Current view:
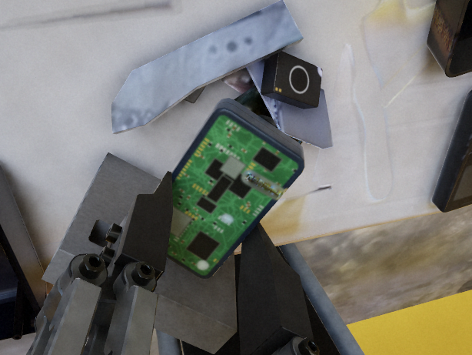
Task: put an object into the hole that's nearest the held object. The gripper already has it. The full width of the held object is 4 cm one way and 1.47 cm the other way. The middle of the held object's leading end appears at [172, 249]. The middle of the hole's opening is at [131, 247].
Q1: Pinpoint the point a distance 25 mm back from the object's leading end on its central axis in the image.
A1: [201, 211]
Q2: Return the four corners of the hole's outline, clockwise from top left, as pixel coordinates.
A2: [97, 218], [169, 253], [166, 276], [87, 240]
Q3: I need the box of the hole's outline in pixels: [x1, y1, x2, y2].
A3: [87, 218, 169, 276]
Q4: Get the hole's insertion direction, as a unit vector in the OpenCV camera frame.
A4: [-0.52, 0.74, 0.42]
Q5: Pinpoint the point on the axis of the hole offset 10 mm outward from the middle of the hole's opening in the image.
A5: [140, 233]
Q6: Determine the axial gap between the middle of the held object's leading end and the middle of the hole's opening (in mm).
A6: 20
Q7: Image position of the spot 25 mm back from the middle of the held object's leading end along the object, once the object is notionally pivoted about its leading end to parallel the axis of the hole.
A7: [201, 211]
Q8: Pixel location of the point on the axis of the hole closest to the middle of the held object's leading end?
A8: [149, 220]
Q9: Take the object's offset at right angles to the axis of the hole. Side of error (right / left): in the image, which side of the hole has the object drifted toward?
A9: Right
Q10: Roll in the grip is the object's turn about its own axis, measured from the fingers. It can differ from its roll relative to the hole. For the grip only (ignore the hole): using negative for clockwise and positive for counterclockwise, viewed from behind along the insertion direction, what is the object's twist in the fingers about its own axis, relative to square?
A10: -10°
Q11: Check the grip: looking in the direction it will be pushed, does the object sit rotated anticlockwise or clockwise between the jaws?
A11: It sits rotated clockwise between the jaws.
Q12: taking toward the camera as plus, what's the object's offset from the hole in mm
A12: +7 mm
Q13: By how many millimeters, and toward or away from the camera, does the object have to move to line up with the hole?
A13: 7 mm away from the camera.
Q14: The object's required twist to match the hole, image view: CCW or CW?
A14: CCW
